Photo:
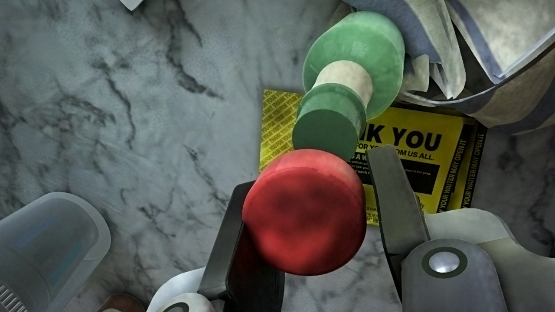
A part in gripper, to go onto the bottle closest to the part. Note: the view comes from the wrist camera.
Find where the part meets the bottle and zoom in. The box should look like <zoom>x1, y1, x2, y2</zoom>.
<zoom>170, 50, 430, 310</zoom>
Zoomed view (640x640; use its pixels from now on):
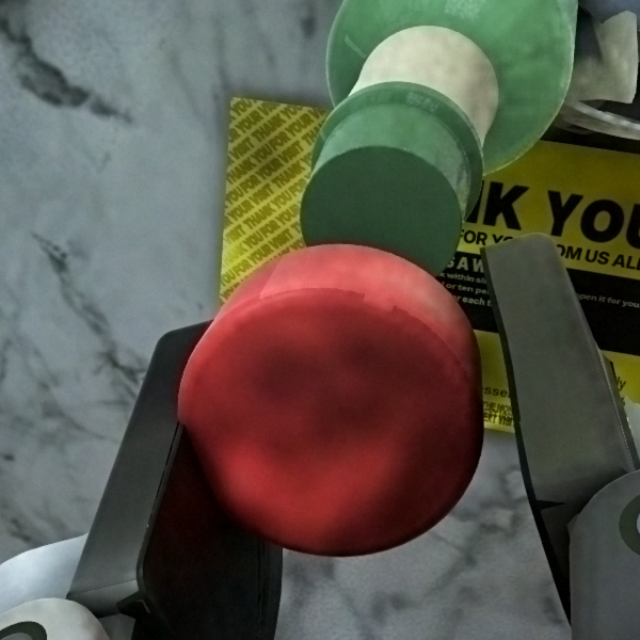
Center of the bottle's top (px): (378, 223)
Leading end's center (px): (342, 370)
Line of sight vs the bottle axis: 24°
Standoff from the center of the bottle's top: 35.7 mm
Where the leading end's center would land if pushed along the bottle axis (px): (381, 224)
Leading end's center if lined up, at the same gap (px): (338, 368)
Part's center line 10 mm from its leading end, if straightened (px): (326, 429)
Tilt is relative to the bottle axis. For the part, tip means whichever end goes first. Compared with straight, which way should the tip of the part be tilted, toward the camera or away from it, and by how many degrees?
Toward the camera, 8°
